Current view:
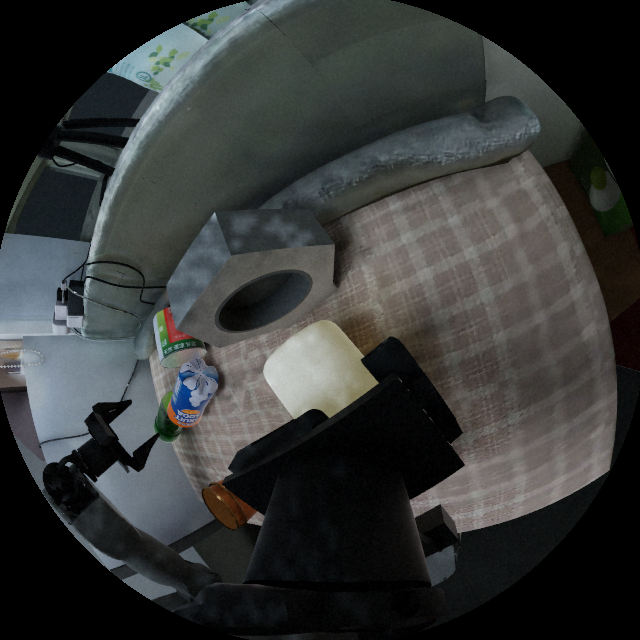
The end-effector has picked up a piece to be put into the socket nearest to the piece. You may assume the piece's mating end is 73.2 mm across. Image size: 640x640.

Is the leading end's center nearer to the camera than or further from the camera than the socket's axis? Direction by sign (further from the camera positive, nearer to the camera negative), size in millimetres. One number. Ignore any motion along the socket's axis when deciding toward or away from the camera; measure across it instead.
+16

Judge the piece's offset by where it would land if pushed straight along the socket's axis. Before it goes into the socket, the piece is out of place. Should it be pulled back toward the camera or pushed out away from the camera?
Pulled back

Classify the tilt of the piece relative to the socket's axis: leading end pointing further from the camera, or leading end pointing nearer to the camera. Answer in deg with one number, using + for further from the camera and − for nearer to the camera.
+1

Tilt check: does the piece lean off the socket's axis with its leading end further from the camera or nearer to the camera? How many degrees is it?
further, 1 degree

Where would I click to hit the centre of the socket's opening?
(265, 305)

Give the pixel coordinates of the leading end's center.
(296, 345)

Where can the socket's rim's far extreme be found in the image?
(273, 320)

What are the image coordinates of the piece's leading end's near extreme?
(291, 334)

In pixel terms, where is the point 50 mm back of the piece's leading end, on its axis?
(334, 393)

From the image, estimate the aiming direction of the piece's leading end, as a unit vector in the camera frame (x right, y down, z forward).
[-0.62, -0.75, 0.25]

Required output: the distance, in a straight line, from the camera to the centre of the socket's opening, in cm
18.2 cm

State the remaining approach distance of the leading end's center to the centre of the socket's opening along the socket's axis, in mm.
37 mm

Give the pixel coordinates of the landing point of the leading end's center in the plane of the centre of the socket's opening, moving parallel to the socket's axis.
(276, 308)

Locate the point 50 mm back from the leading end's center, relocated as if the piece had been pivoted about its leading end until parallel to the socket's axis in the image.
(325, 399)

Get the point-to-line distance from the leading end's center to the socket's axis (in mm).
18 mm
